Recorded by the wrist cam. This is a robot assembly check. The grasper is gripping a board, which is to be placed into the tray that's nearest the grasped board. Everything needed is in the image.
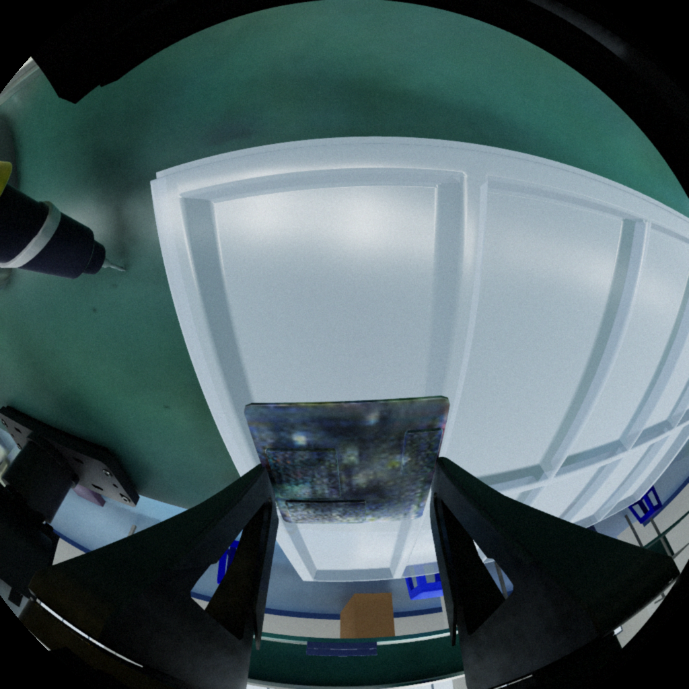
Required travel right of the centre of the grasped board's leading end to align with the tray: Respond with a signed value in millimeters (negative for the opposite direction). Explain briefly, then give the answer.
Leading end at (350,476), tray at (335,409)
Gap along the axis ≈ 29.6 mm
Pushed straight in, it lands at (348,417)
Its miss has a component of 13.3 px right
Scale that way ≈ 2.47 px/mm
Offset = 13.3 / 2.47 = 5.4 mm
Answer: -5.4
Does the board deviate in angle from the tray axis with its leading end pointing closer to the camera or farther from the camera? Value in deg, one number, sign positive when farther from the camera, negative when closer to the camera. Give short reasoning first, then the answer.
If it were straight, the board would be seen about 55° from end-on
It's seen about 53° from end-on
Its rear end leans 55 - 53 = 2° closer to the camera, so its leading end points farther from the camera
Answer: +2
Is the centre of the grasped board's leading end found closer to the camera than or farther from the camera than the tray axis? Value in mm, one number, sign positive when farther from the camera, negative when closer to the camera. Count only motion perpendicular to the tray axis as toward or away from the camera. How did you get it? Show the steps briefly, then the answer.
Leading end at (350,476), tray at (335,409)
Gap along the axis ≈ 29.6 mm
Pushed straight in, it lands at (348,417)
Its miss has a component of 7.3 px farther from the camera
Scale that way ≈ 1.79 px/mm
Offset = 7.3 / 1.79 = 4.1 mm
Answer: +4.1
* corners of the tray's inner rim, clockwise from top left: (180,196), (464,174), (417,506), (275,510)
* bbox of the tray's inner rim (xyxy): [180, 174, 464, 510]
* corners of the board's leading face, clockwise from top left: (242,402), (450,394), (421,516), (284,521)
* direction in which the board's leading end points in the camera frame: [0.00, -0.45, 0.89]
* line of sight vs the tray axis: 42°
